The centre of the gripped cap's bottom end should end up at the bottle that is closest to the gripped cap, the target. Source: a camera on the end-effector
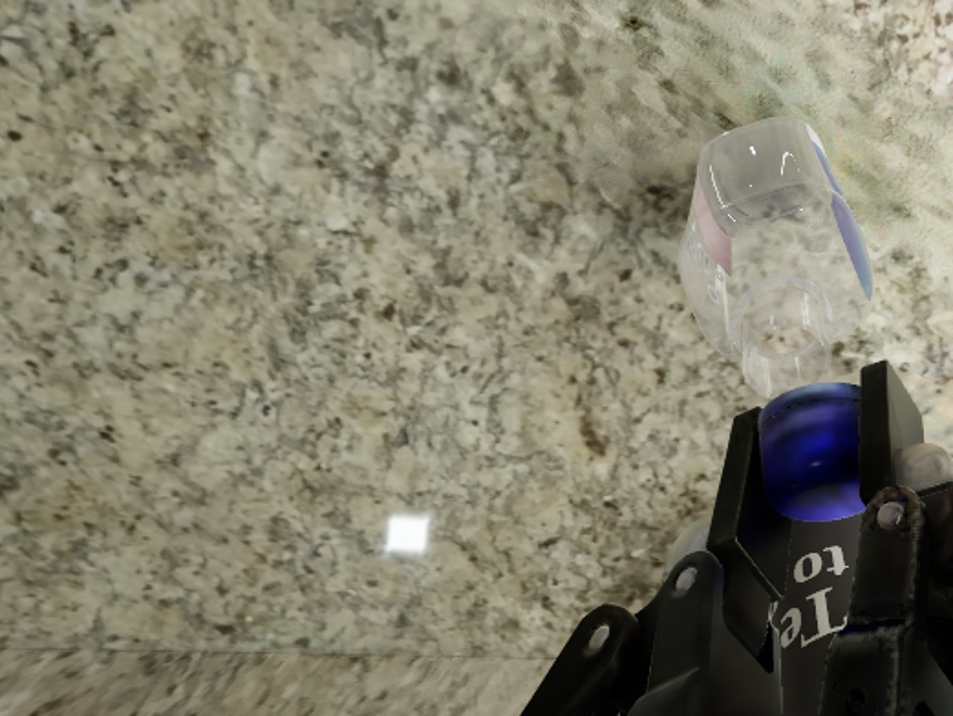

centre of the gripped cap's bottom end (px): [820, 414]
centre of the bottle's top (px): [787, 361]
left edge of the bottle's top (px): [741, 370]
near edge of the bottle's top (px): [780, 321]
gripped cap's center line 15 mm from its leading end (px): [827, 476]
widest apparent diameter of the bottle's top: 91 px
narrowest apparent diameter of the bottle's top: 78 px
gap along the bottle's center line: 24 mm
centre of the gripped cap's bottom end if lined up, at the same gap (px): [794, 416]
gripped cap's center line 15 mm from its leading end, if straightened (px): [828, 457]
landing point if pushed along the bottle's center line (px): [810, 359]

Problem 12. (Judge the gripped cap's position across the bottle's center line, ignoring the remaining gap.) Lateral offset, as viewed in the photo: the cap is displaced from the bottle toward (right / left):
Right

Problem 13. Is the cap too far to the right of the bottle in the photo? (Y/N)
Y

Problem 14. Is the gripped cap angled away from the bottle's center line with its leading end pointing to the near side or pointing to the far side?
near side

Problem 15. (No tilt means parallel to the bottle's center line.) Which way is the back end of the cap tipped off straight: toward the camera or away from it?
The back end is tipped away from the camera.
